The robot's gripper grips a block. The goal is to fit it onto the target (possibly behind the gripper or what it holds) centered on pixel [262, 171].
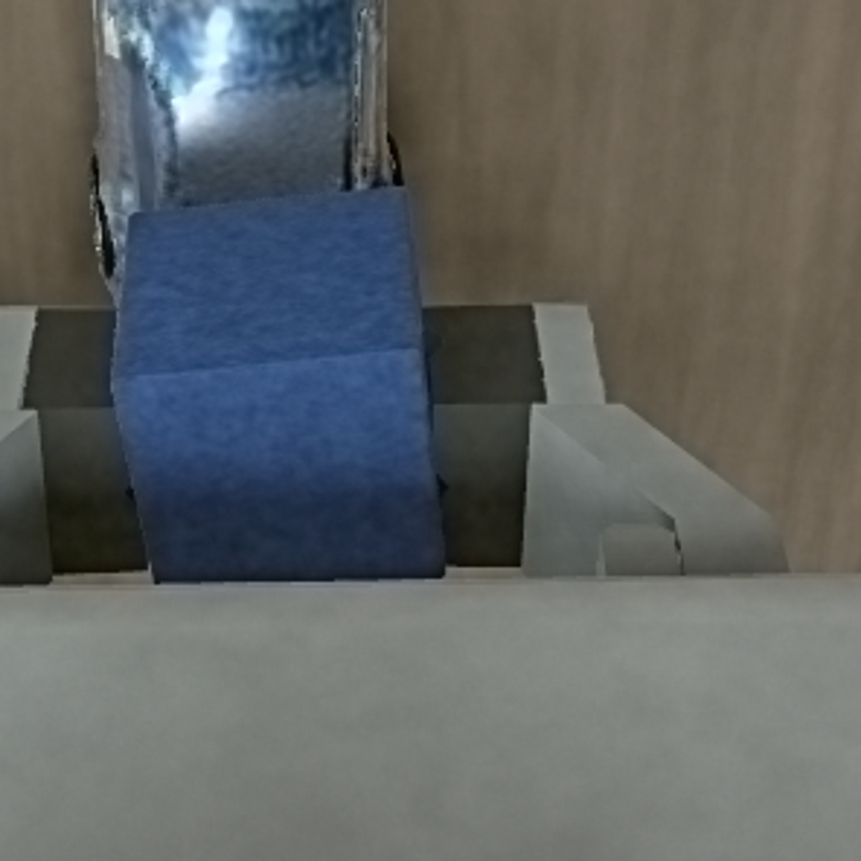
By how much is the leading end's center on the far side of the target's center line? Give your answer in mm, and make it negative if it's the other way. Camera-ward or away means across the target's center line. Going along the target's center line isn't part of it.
-2
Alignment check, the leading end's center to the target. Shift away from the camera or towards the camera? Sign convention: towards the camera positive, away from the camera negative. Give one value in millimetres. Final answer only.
-2
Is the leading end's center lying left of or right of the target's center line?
left
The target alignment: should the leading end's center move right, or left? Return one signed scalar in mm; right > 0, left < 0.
+1
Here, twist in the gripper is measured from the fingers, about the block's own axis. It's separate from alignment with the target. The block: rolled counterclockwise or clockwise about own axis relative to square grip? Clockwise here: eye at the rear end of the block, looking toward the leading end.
counterclockwise
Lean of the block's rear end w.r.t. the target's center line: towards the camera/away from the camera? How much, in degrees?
towards, 3.1°
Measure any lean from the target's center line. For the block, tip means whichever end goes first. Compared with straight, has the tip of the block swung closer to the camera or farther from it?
farther
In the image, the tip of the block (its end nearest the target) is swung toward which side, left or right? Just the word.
right
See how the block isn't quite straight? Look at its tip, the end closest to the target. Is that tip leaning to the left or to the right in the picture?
Right
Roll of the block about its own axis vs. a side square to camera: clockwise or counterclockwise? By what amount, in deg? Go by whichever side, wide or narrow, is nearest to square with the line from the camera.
counterclockwise, 7.4°
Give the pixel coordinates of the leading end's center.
(285, 309)
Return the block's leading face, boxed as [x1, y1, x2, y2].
[126, 181, 432, 429]
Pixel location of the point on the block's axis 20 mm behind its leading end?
(284, 448)
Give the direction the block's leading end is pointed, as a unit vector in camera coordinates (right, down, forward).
[-0.06, -0.58, 0.81]
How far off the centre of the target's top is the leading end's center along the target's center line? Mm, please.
26 mm
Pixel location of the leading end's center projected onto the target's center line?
(305, 325)
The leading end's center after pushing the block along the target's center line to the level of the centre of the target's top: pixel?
(243, 156)
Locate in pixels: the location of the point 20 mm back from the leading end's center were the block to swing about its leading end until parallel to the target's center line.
(323, 450)
